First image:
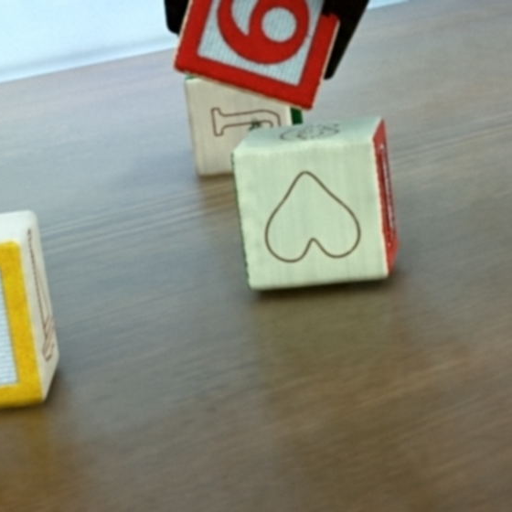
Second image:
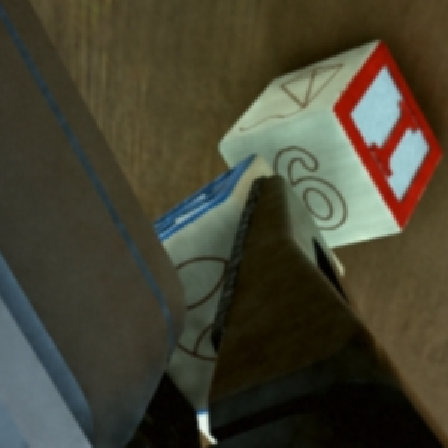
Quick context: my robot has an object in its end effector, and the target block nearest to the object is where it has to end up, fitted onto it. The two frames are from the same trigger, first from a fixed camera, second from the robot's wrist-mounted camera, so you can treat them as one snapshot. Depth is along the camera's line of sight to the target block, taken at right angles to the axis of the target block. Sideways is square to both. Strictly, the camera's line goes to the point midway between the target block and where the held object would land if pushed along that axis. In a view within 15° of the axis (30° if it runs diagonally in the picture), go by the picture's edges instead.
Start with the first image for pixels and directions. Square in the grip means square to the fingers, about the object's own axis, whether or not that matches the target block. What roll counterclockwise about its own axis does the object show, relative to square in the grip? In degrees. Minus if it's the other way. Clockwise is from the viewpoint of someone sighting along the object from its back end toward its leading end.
9

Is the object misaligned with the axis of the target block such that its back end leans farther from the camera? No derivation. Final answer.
yes

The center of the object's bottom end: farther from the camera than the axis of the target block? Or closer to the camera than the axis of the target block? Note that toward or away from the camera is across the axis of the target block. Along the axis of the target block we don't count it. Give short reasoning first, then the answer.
The first image: leading end at [238, 90], target block at [308, 132]
The second image: leading end at [243, 249], target block at [306, 189]
Let g be the gap along the axis, d the offset away from the first image's camera, and s the offset to the right in the first image
s ≈ -13.6 mm
In the first image it looks 10.3 mm out along the axis: 0.99 g + 0.14 d = 10.3
In the second image it looks -3.6 mm across the axis (right is positive): -0.91 d + 0.41 s = -3.6
Solving: g = 10.7 mm, d = -2.2 mm
=> closer

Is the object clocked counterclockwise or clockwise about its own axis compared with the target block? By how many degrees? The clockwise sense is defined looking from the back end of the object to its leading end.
counterclockwise, 10°

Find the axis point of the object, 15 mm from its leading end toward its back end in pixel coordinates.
[259, 21]

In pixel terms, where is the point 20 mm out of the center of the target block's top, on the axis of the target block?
[297, 37]

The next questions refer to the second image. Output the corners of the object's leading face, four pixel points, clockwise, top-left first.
[142, 228], [259, 148], [347, 270], [229, 342]

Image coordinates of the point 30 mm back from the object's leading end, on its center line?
[212, 309]

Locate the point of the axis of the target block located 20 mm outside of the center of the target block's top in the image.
[264, 249]

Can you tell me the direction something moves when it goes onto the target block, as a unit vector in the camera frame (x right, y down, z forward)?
[0.42, -0.55, 0.72]

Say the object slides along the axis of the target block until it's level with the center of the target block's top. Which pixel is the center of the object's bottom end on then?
[265, 218]

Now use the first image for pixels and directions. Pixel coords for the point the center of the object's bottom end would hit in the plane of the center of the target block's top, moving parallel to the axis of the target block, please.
[245, 141]
